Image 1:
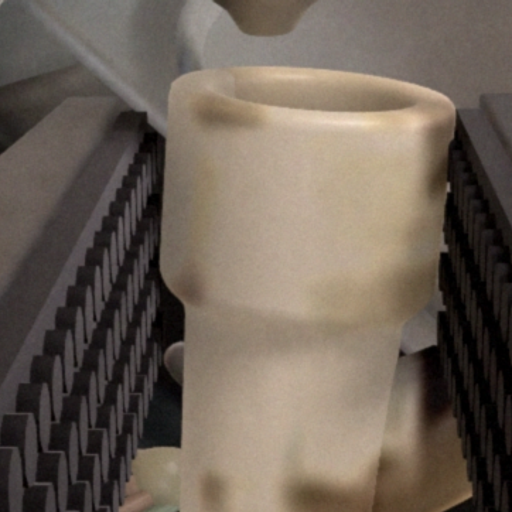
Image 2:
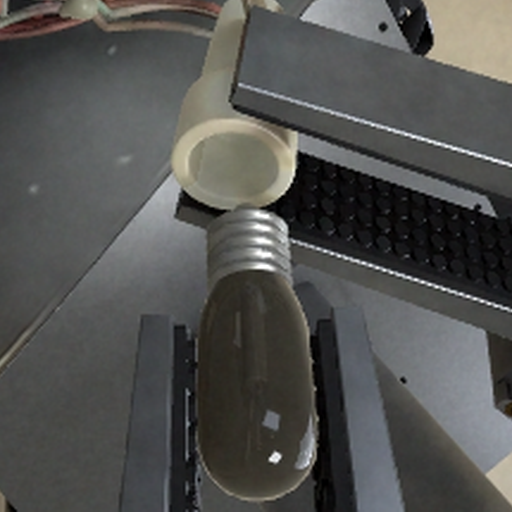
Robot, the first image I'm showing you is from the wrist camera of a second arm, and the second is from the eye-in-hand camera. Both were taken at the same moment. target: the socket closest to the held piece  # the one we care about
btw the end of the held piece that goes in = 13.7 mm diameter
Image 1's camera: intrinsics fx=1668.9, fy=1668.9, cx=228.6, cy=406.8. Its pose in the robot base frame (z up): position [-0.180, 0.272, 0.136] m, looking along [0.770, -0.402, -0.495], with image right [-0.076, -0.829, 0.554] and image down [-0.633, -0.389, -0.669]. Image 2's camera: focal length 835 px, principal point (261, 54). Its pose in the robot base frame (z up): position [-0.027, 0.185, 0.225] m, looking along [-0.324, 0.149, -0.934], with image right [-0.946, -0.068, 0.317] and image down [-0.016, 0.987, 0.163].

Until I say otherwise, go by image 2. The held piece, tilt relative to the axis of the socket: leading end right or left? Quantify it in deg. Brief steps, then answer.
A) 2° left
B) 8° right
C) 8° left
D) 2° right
Leading end at (245, 209)
30 mm back along its center line: (255, 379)
If it were straight, that would be at (229, 363)
The difference has a component of 28.4 px right
At about 7.03 px/mm, that's 28.4 / 7.03 = 4.0 mm
Its back end leans asin(4.0 / 30) = 8° that way, so its leading end points left
Answer: C
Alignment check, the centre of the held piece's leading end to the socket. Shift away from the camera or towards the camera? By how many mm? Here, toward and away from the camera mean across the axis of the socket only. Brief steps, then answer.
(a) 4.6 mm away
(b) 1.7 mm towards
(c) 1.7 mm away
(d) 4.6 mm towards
Image 2: leading end at (245, 209), socket at (232, 168)
Image 1: leading end at (267, 30), socket at (312, 89)
Let g be the gap along the axis, d the offset away from image 2's camera, and s the offset to the right in image 2
s ≈ 3.1 mm
In image 2 it looks 6.5 mm out along the axis: 0.68 g + 0.73 d - 0.01 s = 6.5
In image 1 it looks 3.9 mm out along the axis: 0.99 g - 0.05 d - 0.16 s = 3.9
Solving: g = 4.7 mm, d = 4.6 mm
Answer: d
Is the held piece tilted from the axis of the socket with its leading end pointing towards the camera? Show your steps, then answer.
Leading end at (245, 209)
30 mm back along its center line: (255, 379)
If it were straight, that would be at (229, 363)
The difference has a component of 15.6 px away from the camera
At about 4.2 px/mm, that's 15.6 / 4.2 = 3.7 mm
Its back end leans asin(3.7 / 30) = 7° that way, so its leading end points towards the camera
Answer: Yes
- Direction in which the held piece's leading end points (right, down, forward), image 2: [-0.06, -0.68, 0.73]
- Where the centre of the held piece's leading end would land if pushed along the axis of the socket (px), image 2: (248, 189)
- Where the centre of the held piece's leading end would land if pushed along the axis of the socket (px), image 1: (262, 95)
